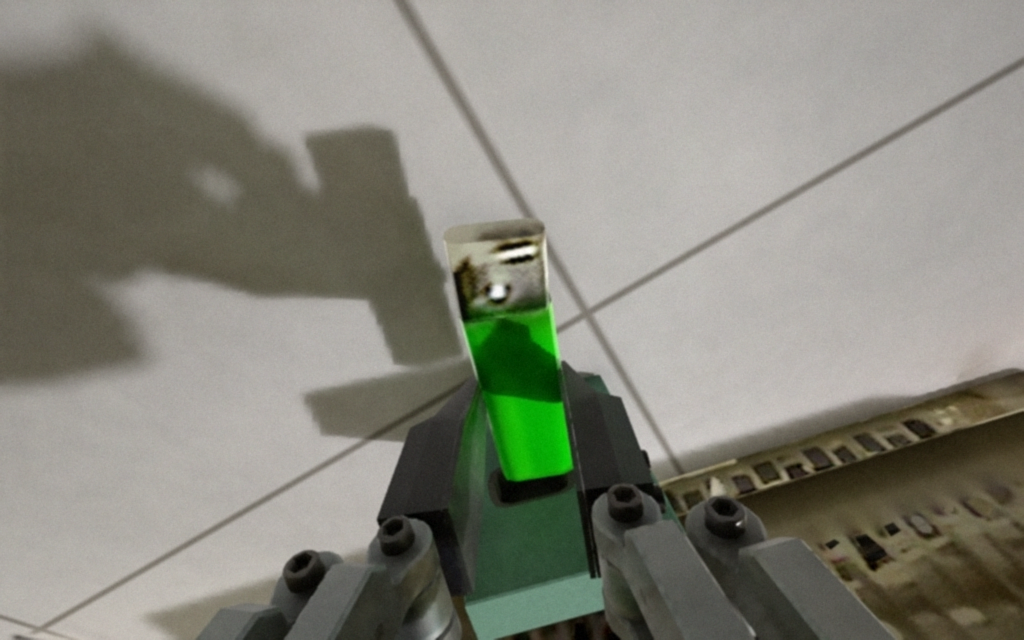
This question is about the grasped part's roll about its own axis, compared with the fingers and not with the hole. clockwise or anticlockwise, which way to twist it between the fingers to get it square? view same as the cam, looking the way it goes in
clockwise
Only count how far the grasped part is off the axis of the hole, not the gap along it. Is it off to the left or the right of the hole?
right
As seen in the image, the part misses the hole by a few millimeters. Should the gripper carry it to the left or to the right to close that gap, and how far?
To the left, 3.3 mm
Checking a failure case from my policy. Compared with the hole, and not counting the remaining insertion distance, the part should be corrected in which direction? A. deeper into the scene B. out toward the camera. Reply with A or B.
A
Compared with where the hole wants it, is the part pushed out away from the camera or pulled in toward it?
Pulled in
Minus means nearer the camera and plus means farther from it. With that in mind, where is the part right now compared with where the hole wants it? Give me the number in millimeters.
-3.2 mm
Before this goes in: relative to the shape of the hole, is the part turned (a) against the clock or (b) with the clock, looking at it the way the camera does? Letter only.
b
